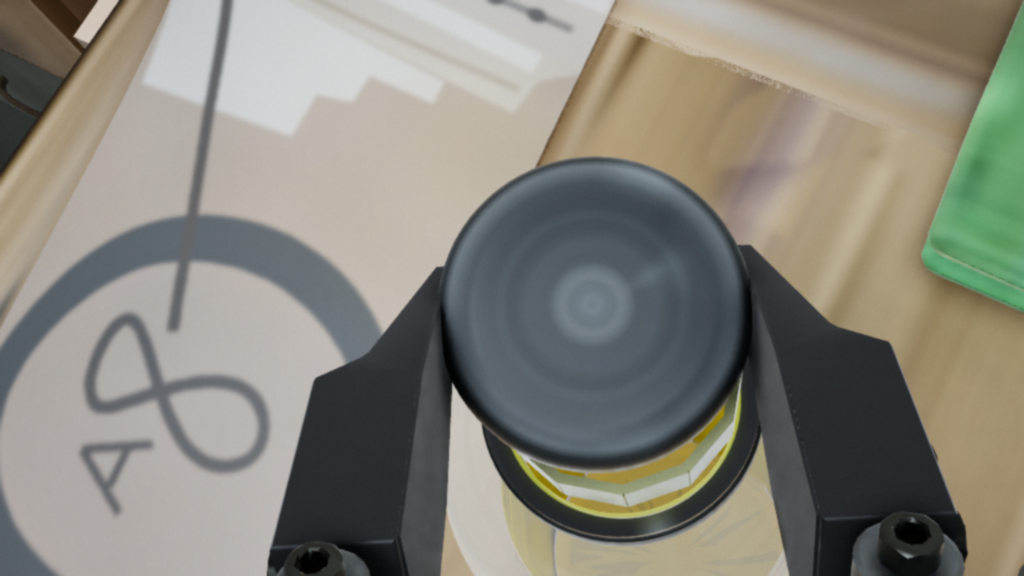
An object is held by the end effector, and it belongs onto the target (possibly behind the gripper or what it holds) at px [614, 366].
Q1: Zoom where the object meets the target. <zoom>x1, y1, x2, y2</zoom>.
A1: <zoom>370, 96, 850, 576</zoom>
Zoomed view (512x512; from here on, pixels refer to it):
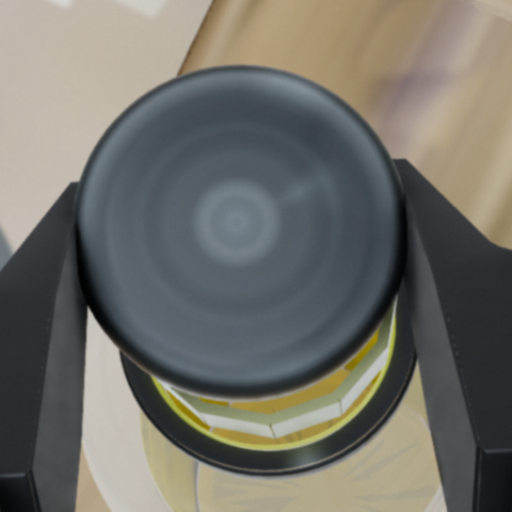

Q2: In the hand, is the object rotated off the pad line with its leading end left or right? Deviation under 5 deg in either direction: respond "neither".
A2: neither

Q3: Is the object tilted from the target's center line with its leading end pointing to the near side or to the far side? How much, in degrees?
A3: 10.3 deg to the far side

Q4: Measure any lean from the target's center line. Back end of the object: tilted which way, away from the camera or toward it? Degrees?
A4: Toward the camera, 10.3°

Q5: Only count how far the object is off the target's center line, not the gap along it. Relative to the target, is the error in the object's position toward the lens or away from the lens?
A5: Away from the lens

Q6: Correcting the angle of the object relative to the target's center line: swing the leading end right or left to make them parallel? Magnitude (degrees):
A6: 1.2 deg right

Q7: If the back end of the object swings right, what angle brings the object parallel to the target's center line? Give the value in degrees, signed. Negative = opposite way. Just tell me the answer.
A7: -1.2
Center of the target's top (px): [260, 288]
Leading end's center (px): [239, 239]
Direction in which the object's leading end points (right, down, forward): [0.09, 0.17, 0.98]
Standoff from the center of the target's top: 5 mm
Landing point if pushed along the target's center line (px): [243, 251]
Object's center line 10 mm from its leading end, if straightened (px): [231, 213]
